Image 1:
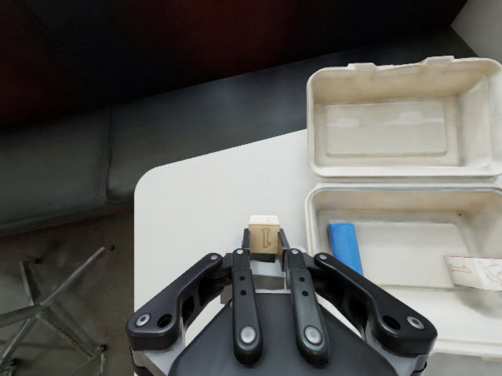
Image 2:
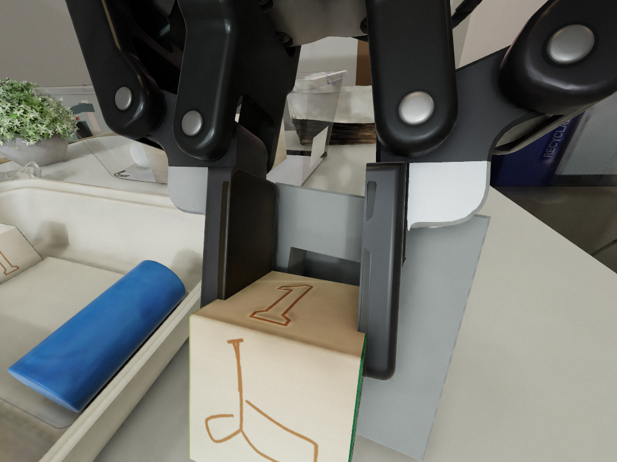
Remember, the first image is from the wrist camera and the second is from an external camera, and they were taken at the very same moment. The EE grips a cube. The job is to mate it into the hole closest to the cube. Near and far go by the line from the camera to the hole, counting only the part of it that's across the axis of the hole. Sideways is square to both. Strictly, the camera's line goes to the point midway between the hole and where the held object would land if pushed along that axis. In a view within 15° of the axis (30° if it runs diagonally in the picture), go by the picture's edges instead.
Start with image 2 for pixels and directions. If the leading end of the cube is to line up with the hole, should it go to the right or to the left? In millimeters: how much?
2.0 mm right

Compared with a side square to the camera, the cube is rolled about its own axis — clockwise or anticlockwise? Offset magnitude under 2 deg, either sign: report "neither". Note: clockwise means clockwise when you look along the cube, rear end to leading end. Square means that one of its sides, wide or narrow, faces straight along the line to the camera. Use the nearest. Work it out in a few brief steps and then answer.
Across its leading end, its midline runs from (264, 317) to (367, 342)
Square to the camera, that would run from (268, 300) to (361, 361)
So it's rolled about 23° anticlockwise
=> anticlockwise

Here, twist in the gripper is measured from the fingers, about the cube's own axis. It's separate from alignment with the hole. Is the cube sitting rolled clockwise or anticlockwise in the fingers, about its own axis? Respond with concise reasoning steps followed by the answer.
Across its leading end, its midline runs from (264, 317) to (367, 342)
Square in the fingers, that would run from (264, 320) to (368, 339)
So it's rolled about 3° clockwise
=> clockwise

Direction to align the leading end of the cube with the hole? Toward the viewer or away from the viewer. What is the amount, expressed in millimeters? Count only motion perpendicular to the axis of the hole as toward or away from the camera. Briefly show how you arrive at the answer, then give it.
Image 2: leading end at (312, 329), hole at (332, 309)
Image 1: leading end at (263, 246), hole at (260, 253)
Let g be the gap along the axis, d the offset away from image 2's camera, and s the offset to the right in image 2
s ≈ -2.0 mm
In image 2 it looks 7.4 mm out along the axis: 0.44 g + 0.9 d + 0.03 s = 7.4
In image 1 it looks 6.8 mm out along the axis: 0.87 g + 0.45 d + 0.19 s = 6.8
Solving: g = 5.3 mm, d = 5.7 mm
=> 5.7 mm toward

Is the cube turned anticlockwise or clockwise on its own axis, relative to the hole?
anticlockwise

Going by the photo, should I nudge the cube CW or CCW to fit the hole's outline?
Nudge it 4° CW.
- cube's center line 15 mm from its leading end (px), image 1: (263, 232)
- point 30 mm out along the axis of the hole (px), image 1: (260, 225)
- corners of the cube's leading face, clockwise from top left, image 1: (251, 239), (276, 240), (279, 254), (248, 253)
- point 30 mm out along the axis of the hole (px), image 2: (296, 377)
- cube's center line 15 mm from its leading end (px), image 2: (293, 363)
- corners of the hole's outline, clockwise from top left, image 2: (290, 246), (399, 271), (376, 375), (276, 340)
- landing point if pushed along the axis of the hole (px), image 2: (317, 321)
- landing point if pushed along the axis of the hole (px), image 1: (263, 250)

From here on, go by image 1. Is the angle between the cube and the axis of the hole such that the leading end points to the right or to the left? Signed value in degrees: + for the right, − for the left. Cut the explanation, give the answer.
0
